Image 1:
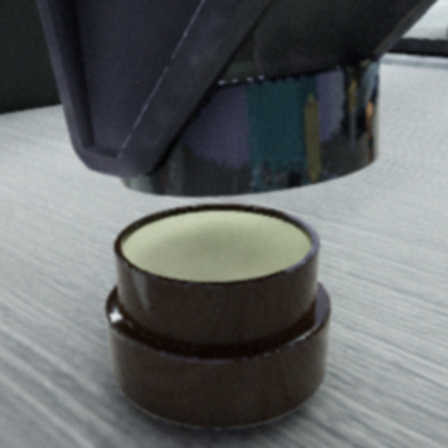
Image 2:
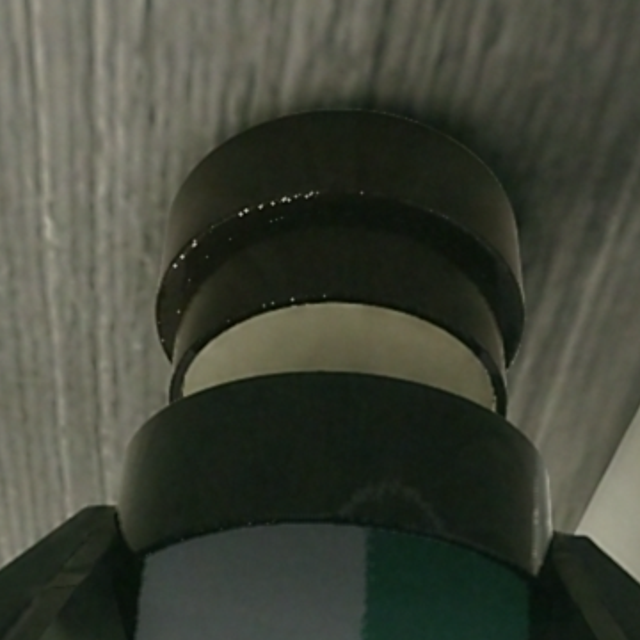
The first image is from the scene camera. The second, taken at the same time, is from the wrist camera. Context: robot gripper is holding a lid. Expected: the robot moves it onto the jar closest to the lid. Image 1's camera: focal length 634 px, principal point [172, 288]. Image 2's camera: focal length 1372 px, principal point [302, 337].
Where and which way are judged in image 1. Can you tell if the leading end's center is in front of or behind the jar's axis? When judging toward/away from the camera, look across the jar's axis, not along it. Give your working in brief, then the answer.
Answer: Image 1: leading end at [246, 163], jar at [215, 238]
Image 2: leading end at [334, 488], jar at [337, 412]
Let g be the gap along the axis, d the offset away from image 1's camera, and s the offset to the right in image 1
s ≈ 5.7 mm
In image 1 it looks 13.1 mm out along the axis: 0.92 g + 0.39 d - 0.01 s = 13.1
In image 2 it looks -0.2 mm across the axis (right is positive): -0.8 d - 0.6 s = -0.2
Solving: g = 16.0 mm, d = -4.0 mm
Final answer: In front

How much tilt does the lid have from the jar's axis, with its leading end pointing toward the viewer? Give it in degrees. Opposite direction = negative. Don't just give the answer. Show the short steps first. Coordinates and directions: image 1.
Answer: If it were straight, the lid would be seen about 73° from end-on
It's seen about 78° from end-on
Its tail end leans 78 - 73 = 5° away from the viewer, so its leading end points toward the viewer
Final answer: +5

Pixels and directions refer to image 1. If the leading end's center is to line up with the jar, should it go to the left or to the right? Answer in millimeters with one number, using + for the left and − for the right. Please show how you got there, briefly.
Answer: Leading end at [246, 163], jar at [215, 238]
Gap along the axis ≈ 16.1 mm
Pushed straight on, it lands at [245, 246]
Its miss has a component of 29.9 px to the right
Scale that way ≈ 5.23 px/mm
Offset = 29.9 / 5.23 = 5.7 mm
Final answer: +5.7

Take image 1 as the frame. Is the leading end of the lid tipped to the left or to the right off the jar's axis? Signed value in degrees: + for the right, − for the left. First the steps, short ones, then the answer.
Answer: Leading end at [246, 163]
10 mm back along its center line: [241, 105]
If it were straight, that would be at [246, 105]
The difference has a component of 4.9 px to the left
At about 5.9 px/mm, that's 4.9 / 5.9 = 0.8 mm
Its tail end leans asin(0.8 / 10) = 5° that way, so its leading end points to the right
Final answer: +5
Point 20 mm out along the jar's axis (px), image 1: [213, 136]
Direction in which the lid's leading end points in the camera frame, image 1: [0.12, 0.92, 0.38]
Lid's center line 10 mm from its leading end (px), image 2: [330, 574]
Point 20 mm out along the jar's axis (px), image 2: [334, 556]
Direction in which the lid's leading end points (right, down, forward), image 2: [0.05, -0.81, 0.58]
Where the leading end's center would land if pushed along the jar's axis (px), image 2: [336, 373]

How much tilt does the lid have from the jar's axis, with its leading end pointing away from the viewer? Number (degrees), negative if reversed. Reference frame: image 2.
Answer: -7

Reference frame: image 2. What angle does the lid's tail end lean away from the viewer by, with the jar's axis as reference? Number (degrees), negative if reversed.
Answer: +7
